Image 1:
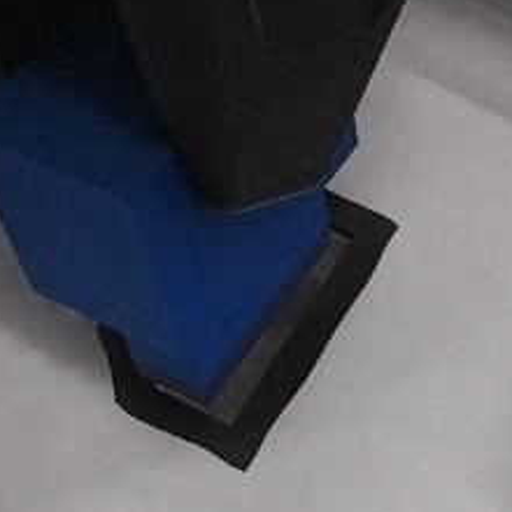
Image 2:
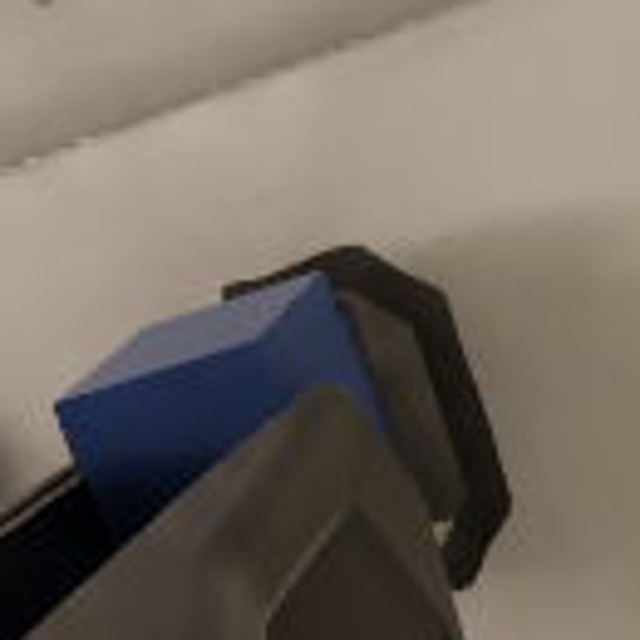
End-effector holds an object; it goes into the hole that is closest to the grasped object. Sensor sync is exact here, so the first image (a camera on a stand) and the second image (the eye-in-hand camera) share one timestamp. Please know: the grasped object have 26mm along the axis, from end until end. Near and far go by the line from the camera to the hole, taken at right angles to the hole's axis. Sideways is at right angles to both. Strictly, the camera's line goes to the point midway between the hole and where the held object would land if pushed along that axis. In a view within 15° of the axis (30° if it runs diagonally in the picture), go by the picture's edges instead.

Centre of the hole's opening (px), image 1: [237, 299]
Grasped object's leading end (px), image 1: [226, 301]
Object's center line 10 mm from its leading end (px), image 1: [202, 215]
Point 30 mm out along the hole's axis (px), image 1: [194, 76]
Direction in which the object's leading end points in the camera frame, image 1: [-0.02, 0.51, 0.86]
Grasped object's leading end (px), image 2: [328, 413]
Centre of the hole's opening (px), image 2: [373, 426]
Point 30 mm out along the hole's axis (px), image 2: [161, 559]
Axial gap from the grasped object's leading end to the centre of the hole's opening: 4.3 mm
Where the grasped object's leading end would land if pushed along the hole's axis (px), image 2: [353, 398]
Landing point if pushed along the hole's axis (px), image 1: [231, 325]
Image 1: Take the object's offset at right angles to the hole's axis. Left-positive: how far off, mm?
0.9 mm
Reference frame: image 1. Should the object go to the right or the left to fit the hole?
It should go to the right.
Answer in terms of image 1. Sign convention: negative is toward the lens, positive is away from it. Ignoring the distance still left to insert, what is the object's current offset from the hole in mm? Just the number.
-2.1
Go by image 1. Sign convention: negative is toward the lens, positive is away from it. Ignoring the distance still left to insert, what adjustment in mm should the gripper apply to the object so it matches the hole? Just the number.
2.1
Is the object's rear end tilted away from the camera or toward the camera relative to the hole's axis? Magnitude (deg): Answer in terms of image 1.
Away, 11°
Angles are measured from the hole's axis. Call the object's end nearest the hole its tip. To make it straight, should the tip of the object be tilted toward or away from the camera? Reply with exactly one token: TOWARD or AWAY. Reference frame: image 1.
AWAY
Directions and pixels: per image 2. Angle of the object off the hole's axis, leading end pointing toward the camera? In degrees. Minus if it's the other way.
-7
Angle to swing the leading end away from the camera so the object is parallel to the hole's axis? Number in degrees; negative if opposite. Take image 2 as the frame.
-7
